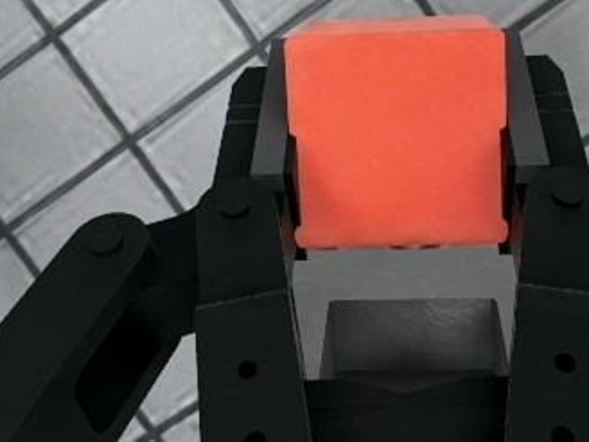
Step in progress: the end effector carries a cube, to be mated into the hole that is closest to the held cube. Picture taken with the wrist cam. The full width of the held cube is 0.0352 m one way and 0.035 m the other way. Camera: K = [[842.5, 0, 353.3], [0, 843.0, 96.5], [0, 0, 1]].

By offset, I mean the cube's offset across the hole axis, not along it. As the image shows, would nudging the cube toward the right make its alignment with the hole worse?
No
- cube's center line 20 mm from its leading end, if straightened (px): (397,115)
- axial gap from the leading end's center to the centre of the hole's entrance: 30.1 mm
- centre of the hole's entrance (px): (413,351)
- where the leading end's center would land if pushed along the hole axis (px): (404,351)
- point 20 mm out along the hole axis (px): (411,263)

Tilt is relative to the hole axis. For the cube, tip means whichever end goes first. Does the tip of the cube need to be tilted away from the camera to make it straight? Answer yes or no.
yes

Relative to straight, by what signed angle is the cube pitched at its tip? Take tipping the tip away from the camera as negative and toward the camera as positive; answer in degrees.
+11.2°
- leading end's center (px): (400,216)
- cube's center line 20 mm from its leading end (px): (397,109)

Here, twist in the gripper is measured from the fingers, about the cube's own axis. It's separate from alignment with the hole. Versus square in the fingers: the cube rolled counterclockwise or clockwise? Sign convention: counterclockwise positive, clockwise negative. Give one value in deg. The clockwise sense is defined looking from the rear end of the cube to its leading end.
-0.2
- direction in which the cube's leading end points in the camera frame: [0.04, 0.99, 0.16]
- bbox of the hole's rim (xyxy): [314, 298, 518, 415]
